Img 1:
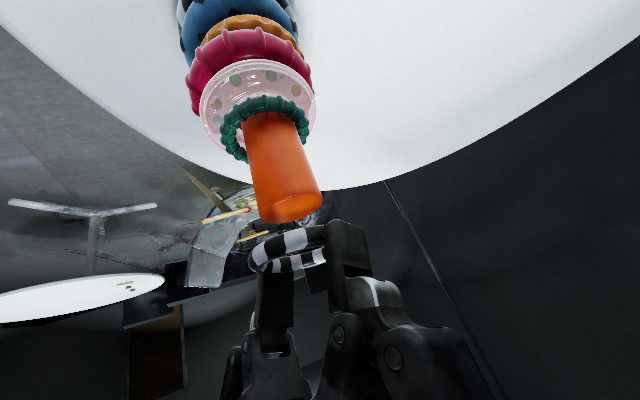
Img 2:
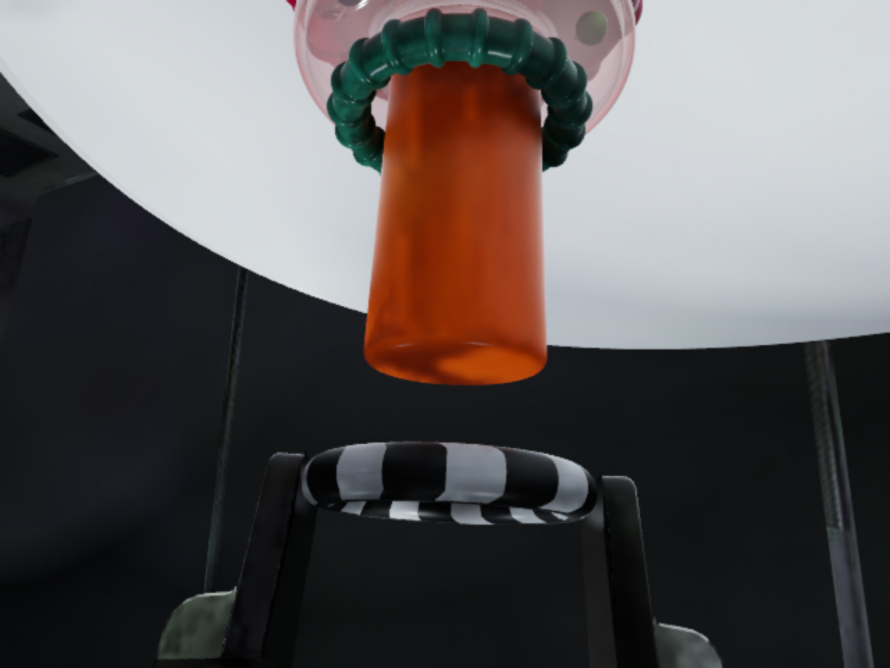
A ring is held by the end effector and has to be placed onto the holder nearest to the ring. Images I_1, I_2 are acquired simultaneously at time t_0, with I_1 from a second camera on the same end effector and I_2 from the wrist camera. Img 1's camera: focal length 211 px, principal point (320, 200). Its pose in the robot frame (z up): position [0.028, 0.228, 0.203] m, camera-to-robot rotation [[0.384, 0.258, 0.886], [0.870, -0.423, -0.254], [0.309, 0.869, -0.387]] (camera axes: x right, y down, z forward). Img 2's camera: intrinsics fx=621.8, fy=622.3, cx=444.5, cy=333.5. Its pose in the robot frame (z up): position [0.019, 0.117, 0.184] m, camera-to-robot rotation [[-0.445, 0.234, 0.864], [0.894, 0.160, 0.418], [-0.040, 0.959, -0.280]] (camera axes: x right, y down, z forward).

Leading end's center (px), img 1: (301, 242)
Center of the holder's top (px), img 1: (293, 211)
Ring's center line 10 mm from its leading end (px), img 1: (305, 259)
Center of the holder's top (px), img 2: (454, 371)
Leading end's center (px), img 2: (451, 464)
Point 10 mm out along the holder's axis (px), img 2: (452, 416)
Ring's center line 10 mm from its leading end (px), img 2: (448, 513)
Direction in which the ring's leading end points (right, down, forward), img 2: [0.06, -0.93, 0.35]
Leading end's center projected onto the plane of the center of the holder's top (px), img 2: (454, 370)
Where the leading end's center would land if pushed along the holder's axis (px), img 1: (292, 211)
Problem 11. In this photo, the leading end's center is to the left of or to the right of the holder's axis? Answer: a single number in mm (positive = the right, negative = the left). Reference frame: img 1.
-0.1
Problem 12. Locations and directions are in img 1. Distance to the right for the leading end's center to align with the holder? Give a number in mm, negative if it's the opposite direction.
0.1
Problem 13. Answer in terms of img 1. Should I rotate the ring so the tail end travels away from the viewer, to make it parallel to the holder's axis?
Yes
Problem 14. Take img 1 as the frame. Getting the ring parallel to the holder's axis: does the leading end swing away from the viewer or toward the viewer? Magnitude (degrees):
Toward, 2°
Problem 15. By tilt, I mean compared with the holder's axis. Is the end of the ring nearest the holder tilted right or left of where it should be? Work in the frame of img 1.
right
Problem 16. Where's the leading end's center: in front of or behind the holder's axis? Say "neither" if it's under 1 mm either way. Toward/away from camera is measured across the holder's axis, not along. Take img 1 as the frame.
neither
